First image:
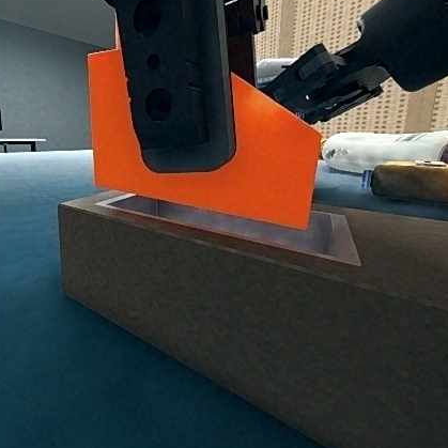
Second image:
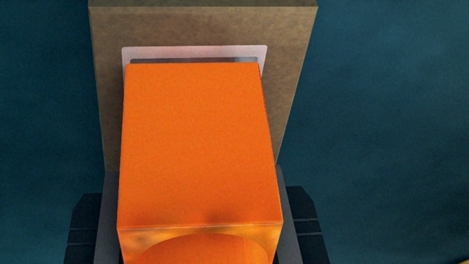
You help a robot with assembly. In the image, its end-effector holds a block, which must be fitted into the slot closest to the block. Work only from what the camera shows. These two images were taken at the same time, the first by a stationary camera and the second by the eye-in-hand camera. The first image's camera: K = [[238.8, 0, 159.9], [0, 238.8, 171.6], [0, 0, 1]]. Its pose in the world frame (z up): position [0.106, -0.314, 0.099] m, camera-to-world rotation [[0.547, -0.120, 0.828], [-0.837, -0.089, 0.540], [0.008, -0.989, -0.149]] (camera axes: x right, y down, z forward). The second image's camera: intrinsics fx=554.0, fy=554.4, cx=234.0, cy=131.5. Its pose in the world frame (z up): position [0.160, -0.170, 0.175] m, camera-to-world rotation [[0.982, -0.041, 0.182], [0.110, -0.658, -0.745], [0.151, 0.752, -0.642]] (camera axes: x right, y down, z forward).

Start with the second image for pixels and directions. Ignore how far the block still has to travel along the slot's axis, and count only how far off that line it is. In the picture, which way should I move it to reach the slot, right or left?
left
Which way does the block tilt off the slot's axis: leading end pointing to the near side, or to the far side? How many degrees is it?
2.1° to the near side
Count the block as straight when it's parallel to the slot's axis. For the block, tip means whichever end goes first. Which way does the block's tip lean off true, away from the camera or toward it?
Toward
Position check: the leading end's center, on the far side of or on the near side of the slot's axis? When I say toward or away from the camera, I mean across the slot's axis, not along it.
Near side
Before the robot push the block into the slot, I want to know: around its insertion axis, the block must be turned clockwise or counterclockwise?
Clockwise
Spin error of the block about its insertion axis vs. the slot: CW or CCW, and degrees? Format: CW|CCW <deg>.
CCW 2.9
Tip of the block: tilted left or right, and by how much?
Right by 4.0°
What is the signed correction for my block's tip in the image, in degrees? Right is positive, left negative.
-4.0°
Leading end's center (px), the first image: x=196, y=189
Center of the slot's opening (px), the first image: x=211, y=209
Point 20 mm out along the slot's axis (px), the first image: x=214, y=145
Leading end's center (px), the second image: x=192, y=145
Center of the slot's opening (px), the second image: x=189, y=142
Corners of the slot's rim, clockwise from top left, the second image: x=129, y=58, x=258, y=56, x=231, y=202, x=135, y=208
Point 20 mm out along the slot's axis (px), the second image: x=196, y=203
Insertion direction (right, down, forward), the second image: [-0.15, -0.75, 0.64]
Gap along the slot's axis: 5.5 mm
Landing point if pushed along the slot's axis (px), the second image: x=190, y=129
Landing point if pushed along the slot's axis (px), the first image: x=195, y=206
